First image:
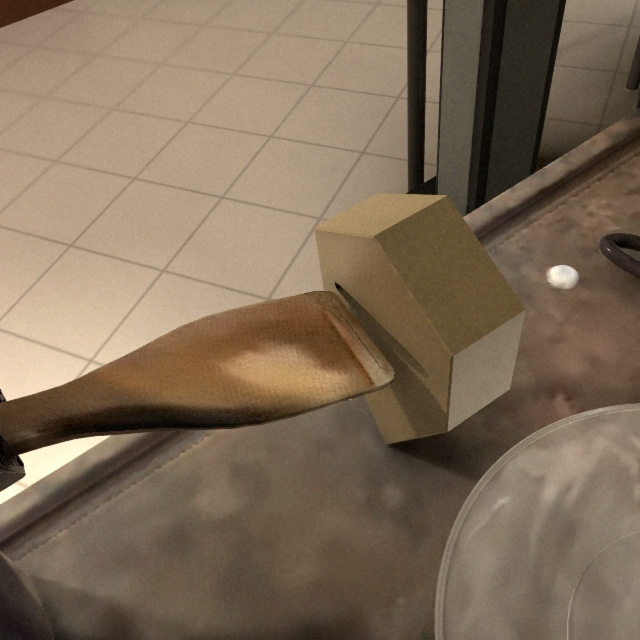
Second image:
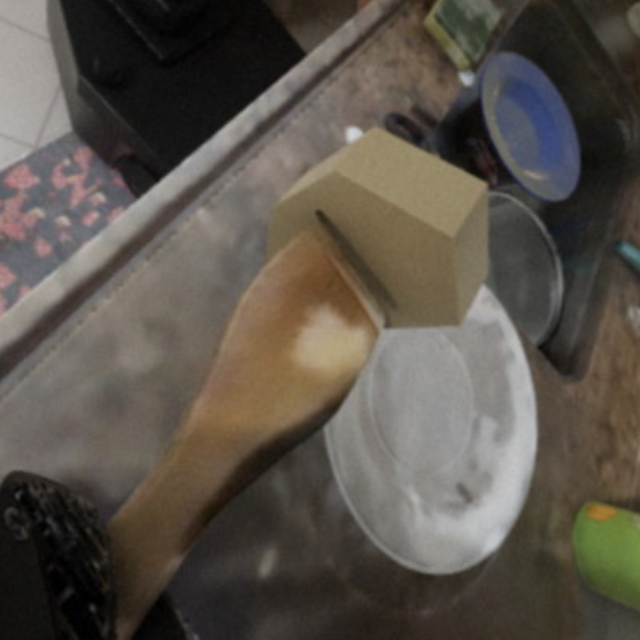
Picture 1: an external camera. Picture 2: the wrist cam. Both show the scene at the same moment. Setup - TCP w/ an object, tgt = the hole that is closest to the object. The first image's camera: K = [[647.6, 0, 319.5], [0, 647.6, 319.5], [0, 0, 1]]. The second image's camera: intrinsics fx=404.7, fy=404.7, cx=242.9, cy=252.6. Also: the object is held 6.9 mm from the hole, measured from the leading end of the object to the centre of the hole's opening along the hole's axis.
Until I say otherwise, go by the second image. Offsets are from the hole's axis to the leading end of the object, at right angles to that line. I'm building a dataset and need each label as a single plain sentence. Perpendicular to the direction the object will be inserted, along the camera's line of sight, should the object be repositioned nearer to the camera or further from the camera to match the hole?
It should be repositioned further from the camera.
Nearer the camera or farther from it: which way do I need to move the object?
Farther from it.
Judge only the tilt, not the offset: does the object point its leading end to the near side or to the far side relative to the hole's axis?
far side
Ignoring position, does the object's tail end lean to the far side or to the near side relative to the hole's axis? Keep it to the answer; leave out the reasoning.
near side
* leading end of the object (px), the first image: (363, 331)
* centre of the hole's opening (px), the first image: (378, 327)
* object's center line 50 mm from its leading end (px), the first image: (253, 362)
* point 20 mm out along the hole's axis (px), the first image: (339, 351)
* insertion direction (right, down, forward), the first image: [0.83, -0.48, 0.29]
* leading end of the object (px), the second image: (351, 269)
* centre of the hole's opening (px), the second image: (358, 262)
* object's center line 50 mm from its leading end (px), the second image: (302, 334)
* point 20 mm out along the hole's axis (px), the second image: (336, 290)
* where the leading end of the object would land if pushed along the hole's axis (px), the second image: (358, 259)
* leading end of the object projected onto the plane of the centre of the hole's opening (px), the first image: (376, 323)
